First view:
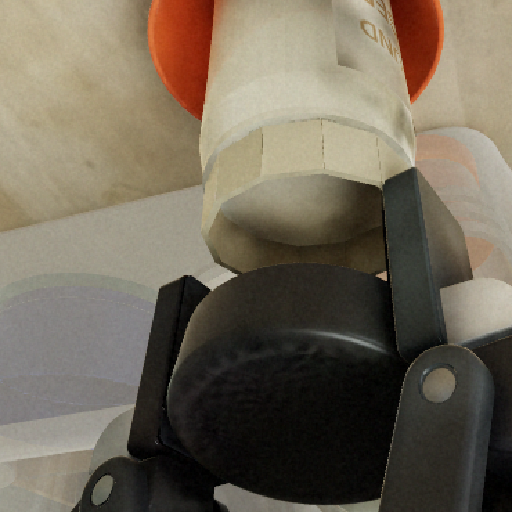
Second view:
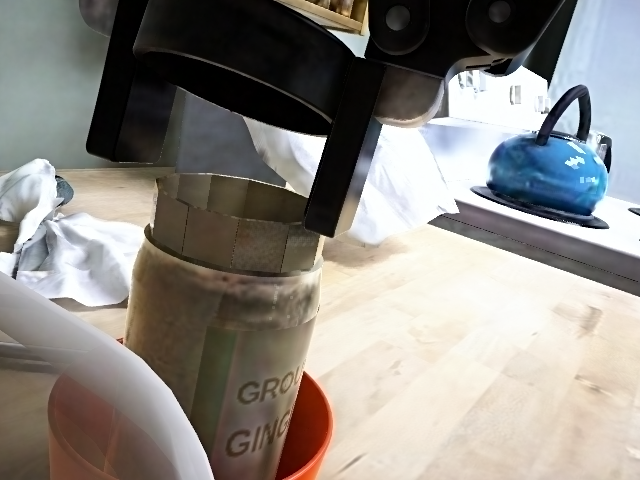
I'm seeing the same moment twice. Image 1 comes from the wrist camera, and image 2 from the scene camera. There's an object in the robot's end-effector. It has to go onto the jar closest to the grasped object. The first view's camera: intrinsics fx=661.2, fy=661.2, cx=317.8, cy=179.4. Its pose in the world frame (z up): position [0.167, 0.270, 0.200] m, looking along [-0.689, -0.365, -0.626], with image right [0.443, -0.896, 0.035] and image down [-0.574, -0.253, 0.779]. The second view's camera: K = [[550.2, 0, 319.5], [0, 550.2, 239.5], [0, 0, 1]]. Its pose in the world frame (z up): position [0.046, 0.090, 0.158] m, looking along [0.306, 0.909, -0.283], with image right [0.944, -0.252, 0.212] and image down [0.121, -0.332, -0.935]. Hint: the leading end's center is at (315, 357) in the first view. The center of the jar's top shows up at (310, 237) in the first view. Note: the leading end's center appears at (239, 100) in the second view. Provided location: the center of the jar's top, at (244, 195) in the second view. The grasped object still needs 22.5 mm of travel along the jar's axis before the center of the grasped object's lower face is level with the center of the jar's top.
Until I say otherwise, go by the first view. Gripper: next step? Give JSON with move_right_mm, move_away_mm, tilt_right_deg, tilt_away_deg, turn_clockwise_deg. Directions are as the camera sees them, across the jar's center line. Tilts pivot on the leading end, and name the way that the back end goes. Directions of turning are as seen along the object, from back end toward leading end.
{"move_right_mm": -0.2, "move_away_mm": -6.2, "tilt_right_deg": 6, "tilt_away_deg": 15, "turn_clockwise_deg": 0}
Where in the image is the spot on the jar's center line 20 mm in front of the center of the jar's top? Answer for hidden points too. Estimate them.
(313, 330)
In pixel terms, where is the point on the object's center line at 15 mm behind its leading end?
(308, 430)
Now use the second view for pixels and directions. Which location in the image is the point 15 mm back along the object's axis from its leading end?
(261, 36)
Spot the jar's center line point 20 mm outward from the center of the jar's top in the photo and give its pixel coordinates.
(259, 114)
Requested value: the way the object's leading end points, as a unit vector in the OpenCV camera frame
[-0.32, 0.95, 0.03]
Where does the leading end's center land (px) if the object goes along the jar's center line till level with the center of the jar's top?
(223, 195)
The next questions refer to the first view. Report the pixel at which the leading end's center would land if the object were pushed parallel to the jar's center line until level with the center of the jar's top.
(312, 254)
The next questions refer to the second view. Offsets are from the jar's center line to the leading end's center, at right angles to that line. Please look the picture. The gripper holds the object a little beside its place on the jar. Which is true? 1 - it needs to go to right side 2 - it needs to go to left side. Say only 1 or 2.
1
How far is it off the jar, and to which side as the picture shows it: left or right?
5.0 mm to the left
